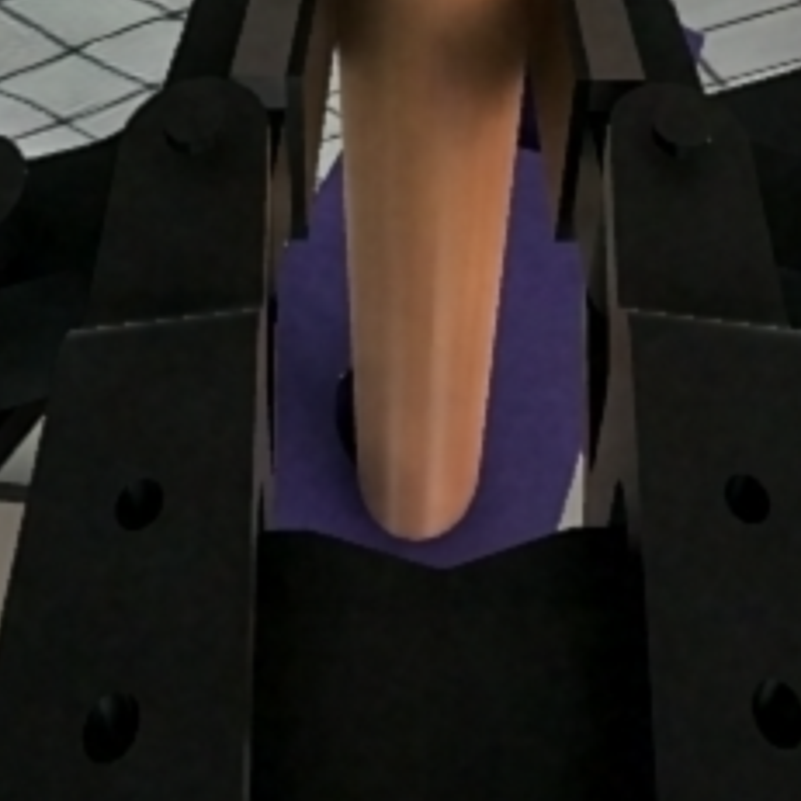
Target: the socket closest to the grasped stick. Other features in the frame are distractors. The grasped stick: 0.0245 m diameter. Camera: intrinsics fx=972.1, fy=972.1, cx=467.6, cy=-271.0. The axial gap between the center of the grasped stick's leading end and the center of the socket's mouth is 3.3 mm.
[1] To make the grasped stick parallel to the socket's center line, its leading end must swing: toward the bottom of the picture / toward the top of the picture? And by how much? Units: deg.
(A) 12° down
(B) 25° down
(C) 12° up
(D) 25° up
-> C
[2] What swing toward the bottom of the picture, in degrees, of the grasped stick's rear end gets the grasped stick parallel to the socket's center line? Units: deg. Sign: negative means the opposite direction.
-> 12
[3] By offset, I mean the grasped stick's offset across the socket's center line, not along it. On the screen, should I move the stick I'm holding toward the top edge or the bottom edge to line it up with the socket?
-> top
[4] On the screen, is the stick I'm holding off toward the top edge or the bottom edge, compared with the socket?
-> bottom
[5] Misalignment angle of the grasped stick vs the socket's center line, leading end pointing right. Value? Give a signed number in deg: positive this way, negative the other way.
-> 9
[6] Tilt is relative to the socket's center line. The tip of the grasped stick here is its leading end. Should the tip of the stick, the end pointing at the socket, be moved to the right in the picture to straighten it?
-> No
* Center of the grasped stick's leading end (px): [418, 467]
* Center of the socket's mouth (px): [402, 404]
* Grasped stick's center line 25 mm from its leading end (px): [420, 413]
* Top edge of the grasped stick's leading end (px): [420, 400]
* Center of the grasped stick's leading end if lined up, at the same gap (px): [404, 401]
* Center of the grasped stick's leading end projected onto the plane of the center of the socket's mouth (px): [415, 470]
